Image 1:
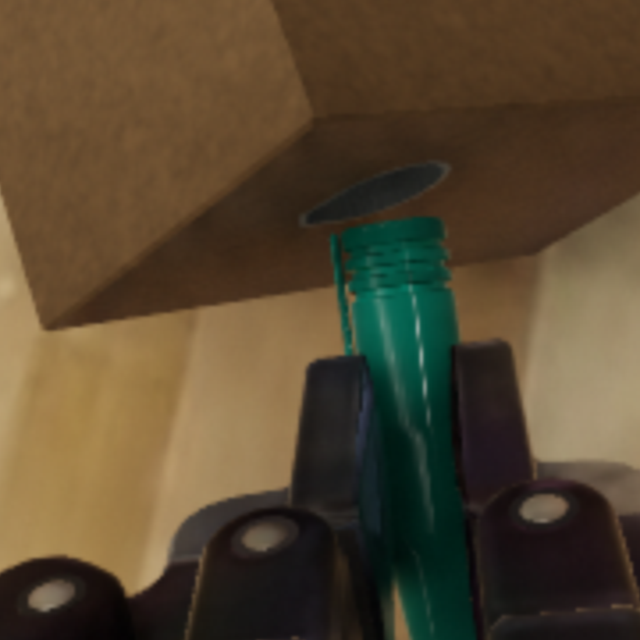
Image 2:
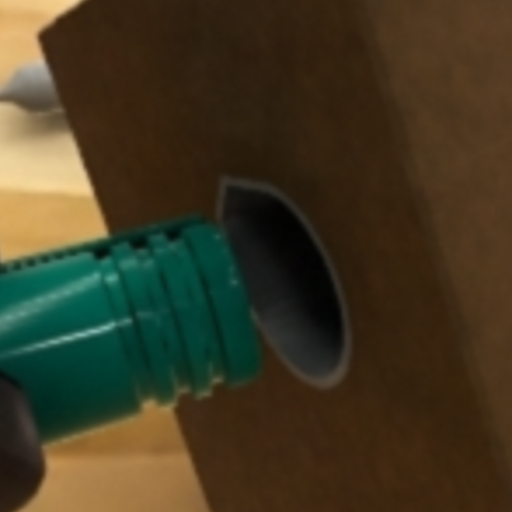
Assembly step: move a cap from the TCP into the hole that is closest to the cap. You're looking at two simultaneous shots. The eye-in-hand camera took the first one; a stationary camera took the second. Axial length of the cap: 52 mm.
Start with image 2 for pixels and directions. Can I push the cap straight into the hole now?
Not yet. Swing the cap's tail end 4.5 deg down in the image and 14.5 deg toward the camera, pivoting on its leading end. Then push it straight in.
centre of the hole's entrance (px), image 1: [374, 195]
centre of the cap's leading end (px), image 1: [385, 224]
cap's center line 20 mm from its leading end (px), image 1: [411, 399]
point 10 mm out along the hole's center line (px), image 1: [404, 275]
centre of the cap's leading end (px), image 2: [234, 291]
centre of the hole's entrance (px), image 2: [279, 276]
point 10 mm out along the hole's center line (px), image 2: [153, 324]
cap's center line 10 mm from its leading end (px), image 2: [90, 334]
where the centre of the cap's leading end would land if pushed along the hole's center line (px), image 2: [280, 274]
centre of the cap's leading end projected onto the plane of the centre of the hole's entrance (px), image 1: [374, 195]
